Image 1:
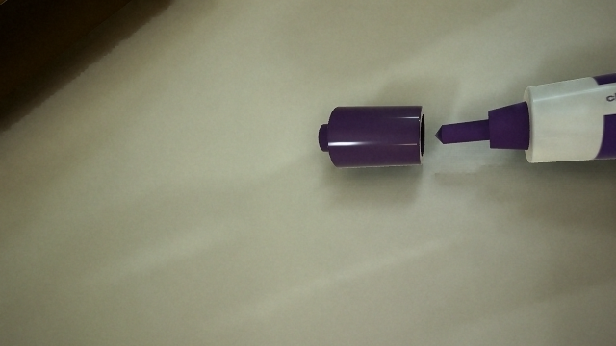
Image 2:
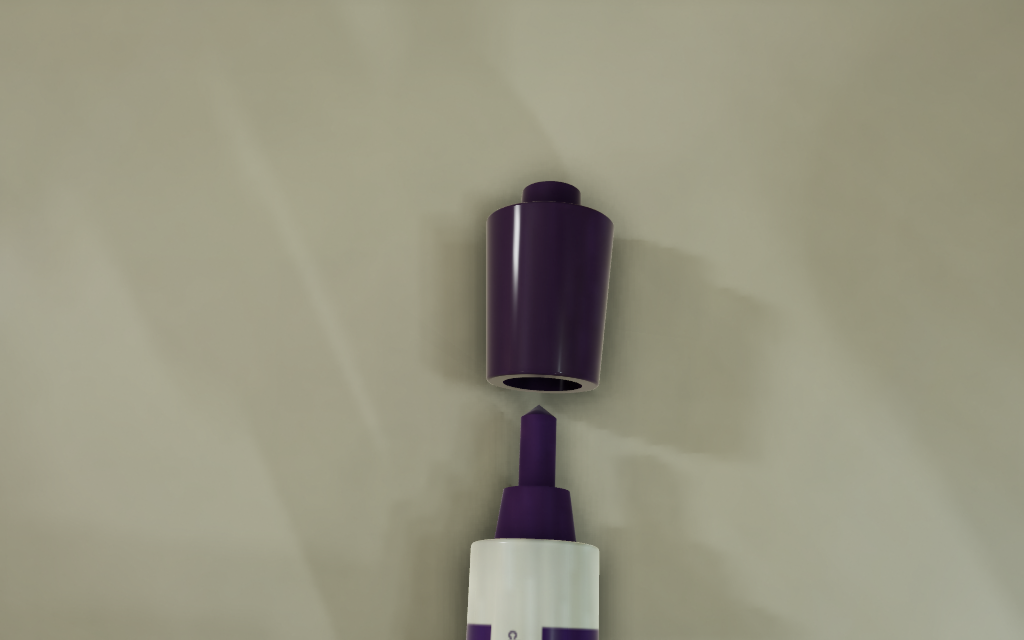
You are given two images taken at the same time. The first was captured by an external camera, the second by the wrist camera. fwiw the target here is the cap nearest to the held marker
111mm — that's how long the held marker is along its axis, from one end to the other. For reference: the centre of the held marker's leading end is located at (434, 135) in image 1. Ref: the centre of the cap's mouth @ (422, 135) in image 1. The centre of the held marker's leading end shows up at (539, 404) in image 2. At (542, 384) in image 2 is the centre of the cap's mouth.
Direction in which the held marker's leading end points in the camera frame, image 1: [-0.84, 0.04, 0.54]
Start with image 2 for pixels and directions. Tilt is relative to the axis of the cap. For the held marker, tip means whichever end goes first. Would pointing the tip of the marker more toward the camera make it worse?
No
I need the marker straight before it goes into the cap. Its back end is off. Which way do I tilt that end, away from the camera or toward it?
Away from the camera.
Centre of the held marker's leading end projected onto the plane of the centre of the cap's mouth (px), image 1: (422, 135)
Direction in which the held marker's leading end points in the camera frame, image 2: [0.04, -0.93, 0.35]
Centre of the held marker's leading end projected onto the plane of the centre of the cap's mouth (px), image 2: (540, 384)
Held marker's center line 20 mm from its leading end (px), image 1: (532, 125)
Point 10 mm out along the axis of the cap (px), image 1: (465, 134)
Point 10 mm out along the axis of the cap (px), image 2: (538, 455)
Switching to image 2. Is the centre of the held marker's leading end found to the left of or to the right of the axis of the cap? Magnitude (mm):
0.3 mm left
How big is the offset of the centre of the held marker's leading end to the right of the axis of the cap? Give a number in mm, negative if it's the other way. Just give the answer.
-0.3
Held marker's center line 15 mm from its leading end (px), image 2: (535, 513)
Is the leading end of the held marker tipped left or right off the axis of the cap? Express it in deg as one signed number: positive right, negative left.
-1
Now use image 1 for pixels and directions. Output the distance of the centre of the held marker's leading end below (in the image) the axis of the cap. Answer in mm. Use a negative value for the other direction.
+0.1
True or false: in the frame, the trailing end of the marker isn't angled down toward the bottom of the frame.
True
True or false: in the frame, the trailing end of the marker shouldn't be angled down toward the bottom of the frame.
False
